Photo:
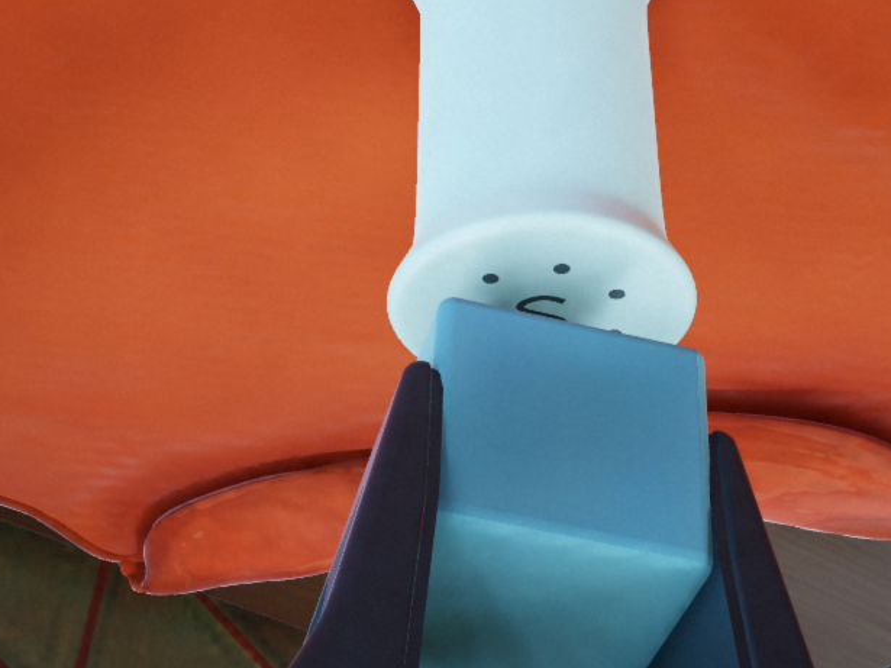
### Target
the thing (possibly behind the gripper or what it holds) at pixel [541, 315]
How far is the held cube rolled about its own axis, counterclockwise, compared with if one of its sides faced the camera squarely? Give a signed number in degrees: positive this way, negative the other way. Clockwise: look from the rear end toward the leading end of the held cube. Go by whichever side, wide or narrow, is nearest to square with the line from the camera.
-15
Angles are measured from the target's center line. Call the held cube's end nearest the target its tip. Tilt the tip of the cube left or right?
Left
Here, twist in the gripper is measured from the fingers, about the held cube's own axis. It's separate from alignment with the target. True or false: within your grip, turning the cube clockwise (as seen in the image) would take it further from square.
False
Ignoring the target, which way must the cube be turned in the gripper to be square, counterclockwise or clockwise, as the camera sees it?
It must be turned clockwise in the gripper.
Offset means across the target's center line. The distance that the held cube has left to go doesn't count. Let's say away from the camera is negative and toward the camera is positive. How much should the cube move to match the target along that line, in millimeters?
-2.1 mm
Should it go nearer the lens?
No
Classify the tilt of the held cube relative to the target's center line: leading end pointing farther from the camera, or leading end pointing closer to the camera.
farther
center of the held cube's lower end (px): (538, 397)
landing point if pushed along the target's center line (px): (536, 303)
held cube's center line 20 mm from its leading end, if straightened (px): (543, 604)
